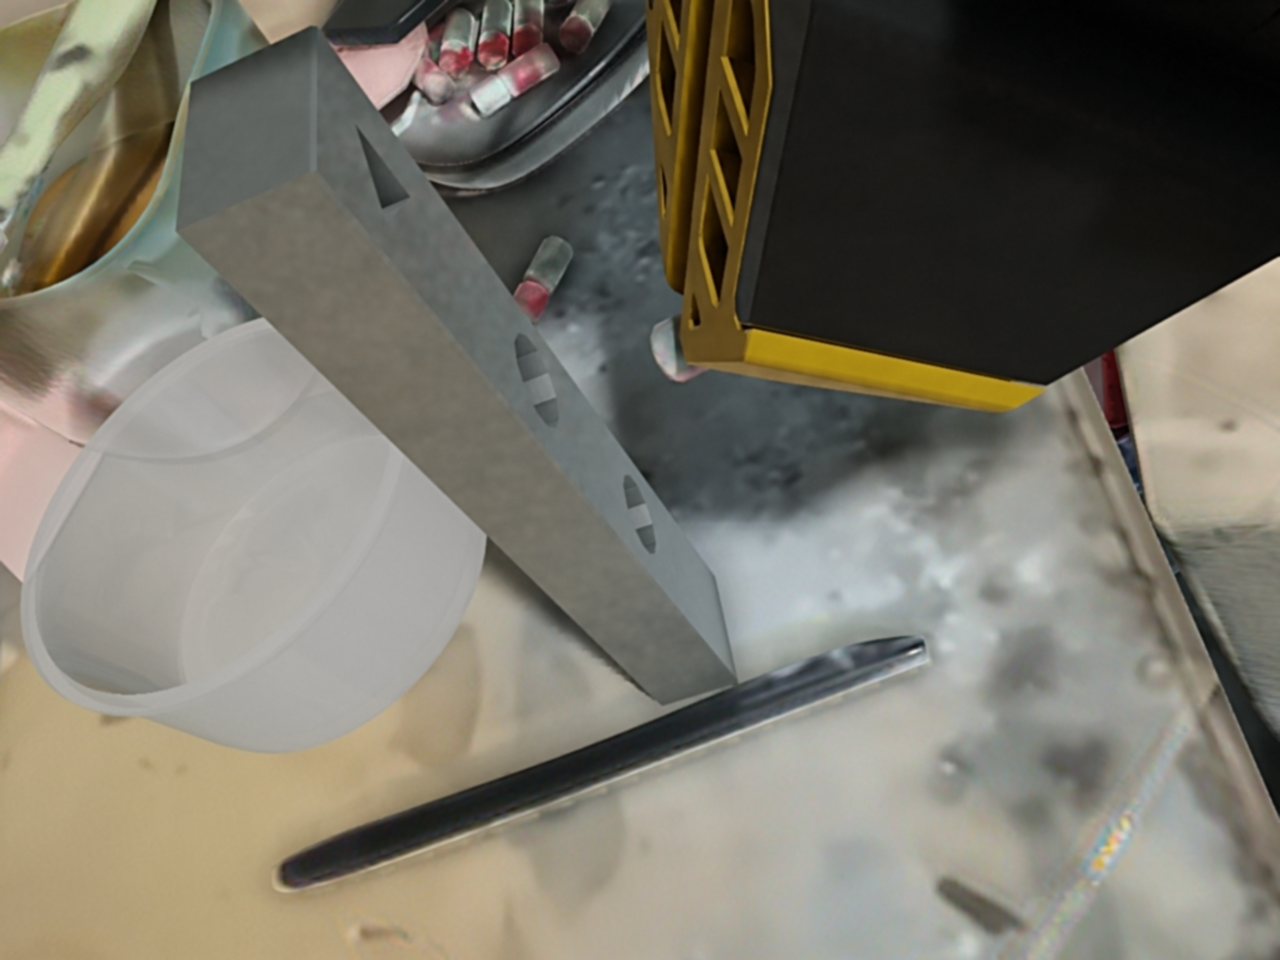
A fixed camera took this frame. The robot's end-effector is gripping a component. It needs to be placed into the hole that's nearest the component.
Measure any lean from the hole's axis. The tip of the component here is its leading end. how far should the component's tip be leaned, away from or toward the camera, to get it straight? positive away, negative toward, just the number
-8°

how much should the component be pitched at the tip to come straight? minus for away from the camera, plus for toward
+8°

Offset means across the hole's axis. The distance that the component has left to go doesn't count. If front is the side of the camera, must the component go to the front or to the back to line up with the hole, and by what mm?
To the back, 6 mm.

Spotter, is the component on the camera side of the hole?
Yes

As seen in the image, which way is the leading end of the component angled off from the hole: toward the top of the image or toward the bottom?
bottom

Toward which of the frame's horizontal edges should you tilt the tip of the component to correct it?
Toward the top edge

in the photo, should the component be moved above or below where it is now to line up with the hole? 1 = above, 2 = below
1

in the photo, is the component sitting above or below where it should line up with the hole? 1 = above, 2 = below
2

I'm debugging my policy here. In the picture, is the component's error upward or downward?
Downward
